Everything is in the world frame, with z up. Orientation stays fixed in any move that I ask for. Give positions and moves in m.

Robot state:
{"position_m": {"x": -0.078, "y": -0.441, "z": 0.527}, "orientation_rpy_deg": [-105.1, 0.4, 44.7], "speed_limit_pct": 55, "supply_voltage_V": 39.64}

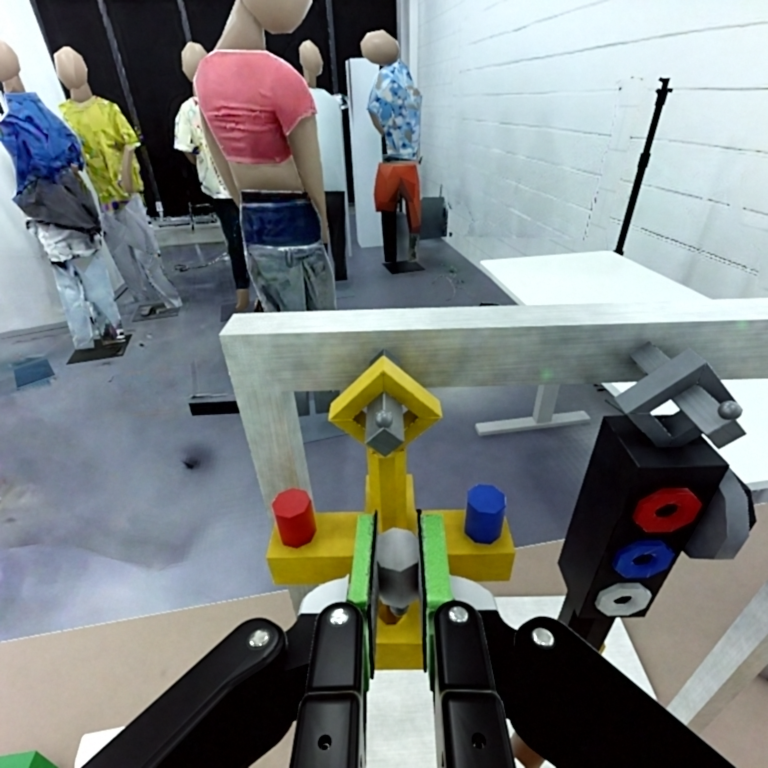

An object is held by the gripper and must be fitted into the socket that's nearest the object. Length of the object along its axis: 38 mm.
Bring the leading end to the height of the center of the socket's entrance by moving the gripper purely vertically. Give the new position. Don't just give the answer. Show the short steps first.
Now at {"x": -0.078, "y": -0.441, "z": 0.527}
Move by {"x": 0.000, "y": 0.000, "z": -0.003}
x: -0.078 + 0.000 = -0.078
y: -0.441 + 0.000 = -0.441
z: 0.527 - 0.003 = 0.524
Final answer: {"x": -0.078, "y": -0.441, "z": 0.524}
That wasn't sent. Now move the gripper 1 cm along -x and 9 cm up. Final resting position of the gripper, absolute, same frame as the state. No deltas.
{"x": -0.088, "y": -0.441, "z": 0.617}
